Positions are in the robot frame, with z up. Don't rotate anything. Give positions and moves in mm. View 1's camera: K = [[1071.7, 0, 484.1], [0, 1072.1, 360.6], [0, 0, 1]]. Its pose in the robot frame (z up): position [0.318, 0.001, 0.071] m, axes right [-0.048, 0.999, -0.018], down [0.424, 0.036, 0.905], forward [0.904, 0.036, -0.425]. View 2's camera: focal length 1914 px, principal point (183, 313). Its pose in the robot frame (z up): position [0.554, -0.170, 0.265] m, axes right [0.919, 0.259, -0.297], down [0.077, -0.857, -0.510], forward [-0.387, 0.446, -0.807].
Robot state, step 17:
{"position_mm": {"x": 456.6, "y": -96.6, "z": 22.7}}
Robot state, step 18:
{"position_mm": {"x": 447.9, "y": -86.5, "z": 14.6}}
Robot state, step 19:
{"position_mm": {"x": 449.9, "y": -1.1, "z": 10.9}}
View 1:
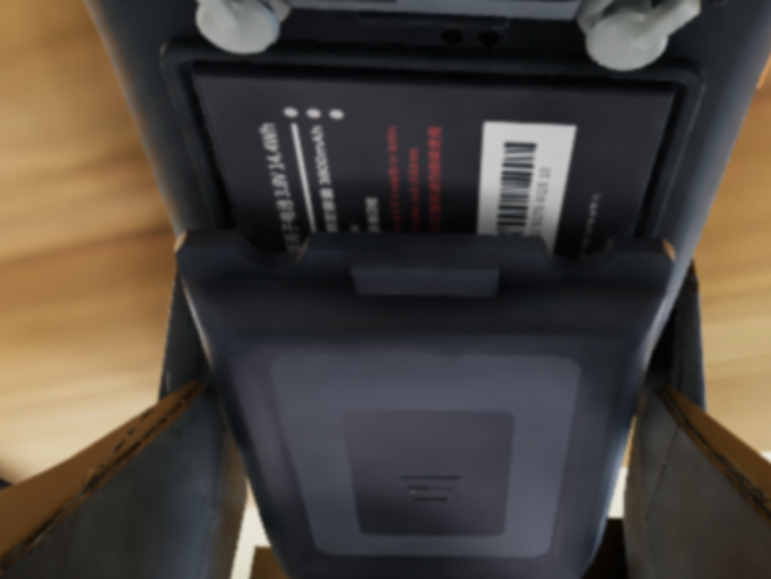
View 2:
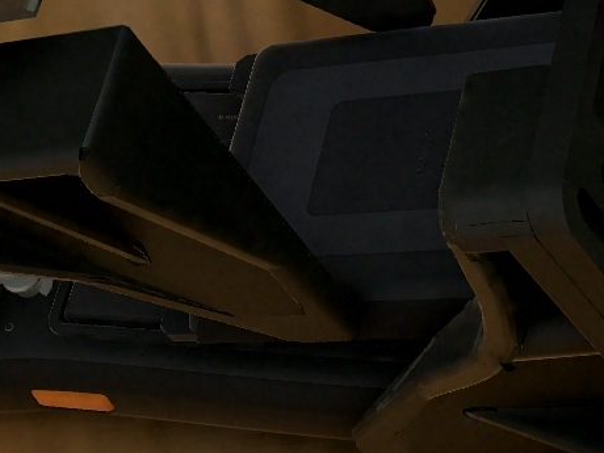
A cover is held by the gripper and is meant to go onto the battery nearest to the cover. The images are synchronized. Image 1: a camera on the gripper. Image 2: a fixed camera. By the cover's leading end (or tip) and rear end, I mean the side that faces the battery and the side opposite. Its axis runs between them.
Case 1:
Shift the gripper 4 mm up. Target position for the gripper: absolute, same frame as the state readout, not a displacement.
{"x": 449.9, "y": -1.1, "z": 14.9}
